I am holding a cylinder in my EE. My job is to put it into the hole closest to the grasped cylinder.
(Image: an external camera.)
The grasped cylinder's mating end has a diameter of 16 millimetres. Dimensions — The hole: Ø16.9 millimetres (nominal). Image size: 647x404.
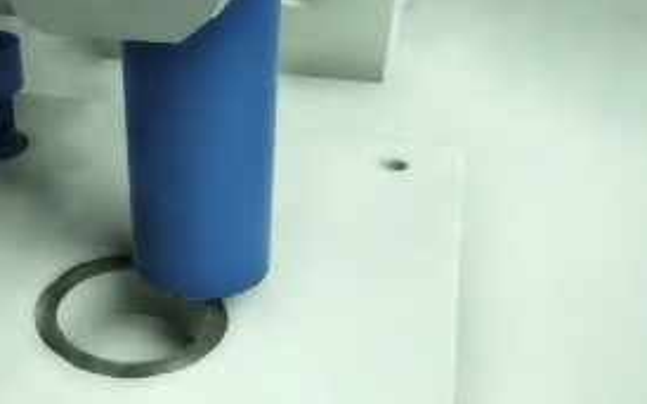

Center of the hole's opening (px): (130, 309)
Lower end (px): (200, 263)
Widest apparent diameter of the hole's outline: 150 px
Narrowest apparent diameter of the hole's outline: 98 px
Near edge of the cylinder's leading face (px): (203, 303)
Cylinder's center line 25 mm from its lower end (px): (199, 63)
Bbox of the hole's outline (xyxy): [56, 264, 206, 362]
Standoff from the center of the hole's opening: 1.2 mm
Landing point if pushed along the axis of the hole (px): (199, 271)
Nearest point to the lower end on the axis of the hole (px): (130, 301)
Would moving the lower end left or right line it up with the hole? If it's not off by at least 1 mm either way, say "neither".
Left
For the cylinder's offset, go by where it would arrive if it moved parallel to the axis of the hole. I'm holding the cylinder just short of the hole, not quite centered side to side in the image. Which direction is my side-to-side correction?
Leftward.
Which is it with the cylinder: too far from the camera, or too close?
Too far from the camera, 7.7 mm.
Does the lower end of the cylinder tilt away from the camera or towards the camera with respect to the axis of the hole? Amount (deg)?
Towards, 2°
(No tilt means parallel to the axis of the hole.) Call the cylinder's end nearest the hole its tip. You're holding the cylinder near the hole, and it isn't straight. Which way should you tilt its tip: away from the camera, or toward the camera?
away
